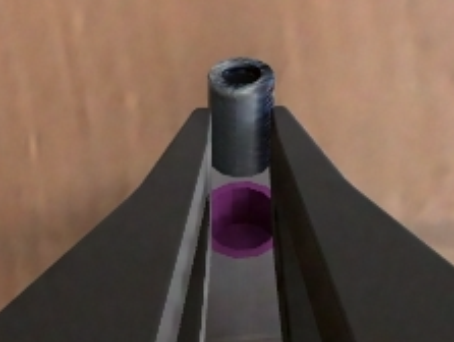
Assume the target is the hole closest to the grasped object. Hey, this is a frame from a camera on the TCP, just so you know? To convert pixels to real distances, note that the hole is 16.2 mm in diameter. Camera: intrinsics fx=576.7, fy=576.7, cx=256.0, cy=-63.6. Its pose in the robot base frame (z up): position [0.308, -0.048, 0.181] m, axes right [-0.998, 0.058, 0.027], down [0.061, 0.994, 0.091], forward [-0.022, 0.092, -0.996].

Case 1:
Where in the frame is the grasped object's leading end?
(241, 156)
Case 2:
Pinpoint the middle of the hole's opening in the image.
(242, 216)
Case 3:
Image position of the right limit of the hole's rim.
(280, 216)
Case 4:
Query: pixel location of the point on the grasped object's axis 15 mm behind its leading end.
(241, 89)
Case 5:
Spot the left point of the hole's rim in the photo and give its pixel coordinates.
(204, 217)
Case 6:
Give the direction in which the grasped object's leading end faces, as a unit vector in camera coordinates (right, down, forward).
[-0.01, 0.95, 0.30]
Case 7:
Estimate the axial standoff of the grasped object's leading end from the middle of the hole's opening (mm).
20.4 mm
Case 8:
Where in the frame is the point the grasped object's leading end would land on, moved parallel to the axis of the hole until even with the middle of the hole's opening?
(240, 232)
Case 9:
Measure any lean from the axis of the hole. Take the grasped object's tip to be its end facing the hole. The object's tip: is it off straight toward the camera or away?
Toward, by 5°.
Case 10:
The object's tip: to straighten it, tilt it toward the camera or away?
Away, by 5°.
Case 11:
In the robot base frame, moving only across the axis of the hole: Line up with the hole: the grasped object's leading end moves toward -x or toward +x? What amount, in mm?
-x, 0.4 mm
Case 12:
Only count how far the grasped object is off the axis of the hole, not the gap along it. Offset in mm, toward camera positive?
3.8 mm
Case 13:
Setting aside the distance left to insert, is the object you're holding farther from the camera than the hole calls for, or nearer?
Nearer
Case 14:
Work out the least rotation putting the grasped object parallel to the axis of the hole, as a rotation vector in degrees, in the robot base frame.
[-5, 0, 0]
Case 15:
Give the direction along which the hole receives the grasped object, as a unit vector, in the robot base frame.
[0.06, 0.95, -0.30]
